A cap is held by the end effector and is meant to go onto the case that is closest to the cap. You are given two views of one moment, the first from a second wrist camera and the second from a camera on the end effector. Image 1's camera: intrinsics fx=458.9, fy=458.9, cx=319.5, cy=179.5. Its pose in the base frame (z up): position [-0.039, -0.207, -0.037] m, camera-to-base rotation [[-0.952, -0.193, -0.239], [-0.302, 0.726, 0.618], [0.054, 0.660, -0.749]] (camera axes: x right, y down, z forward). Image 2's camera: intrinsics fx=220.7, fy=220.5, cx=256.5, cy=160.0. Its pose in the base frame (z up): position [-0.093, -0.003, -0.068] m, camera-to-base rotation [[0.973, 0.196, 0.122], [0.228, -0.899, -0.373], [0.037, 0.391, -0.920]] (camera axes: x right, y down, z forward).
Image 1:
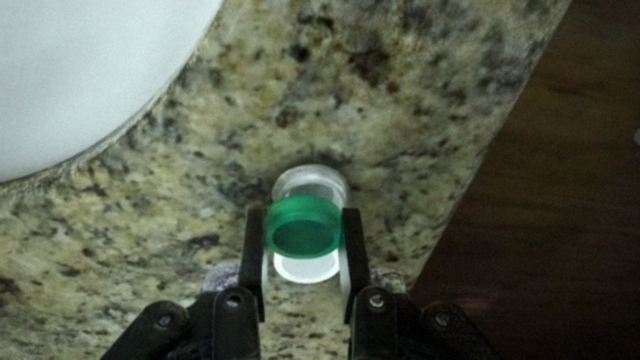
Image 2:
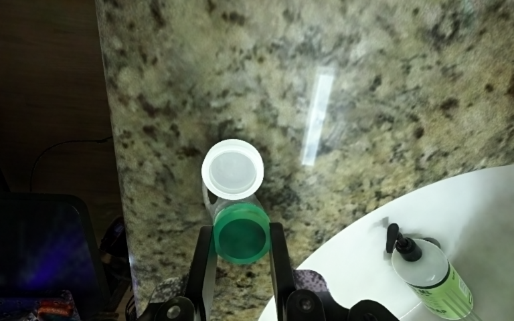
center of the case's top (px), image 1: (312, 206)
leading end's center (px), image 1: (303, 219)
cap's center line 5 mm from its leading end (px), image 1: (303, 229)
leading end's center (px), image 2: (242, 228)
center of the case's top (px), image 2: (236, 224)
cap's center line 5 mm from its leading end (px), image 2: (242, 234)
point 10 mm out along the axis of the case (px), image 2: (235, 236)
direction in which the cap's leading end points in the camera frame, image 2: [-0.06, -0.28, 0.96]
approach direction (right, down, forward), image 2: [-0.04, -0.39, 0.92]
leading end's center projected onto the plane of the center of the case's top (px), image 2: (242, 221)
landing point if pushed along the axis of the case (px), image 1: (303, 208)

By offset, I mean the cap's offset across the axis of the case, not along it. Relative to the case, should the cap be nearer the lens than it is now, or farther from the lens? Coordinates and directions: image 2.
Farther

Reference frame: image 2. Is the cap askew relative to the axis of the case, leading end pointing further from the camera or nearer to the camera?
further

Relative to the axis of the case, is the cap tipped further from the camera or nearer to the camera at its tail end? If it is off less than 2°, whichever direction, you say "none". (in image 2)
nearer

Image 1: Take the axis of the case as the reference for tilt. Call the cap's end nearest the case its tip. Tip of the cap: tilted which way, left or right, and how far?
2° to the right

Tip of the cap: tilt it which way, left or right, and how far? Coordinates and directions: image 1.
2° to the left
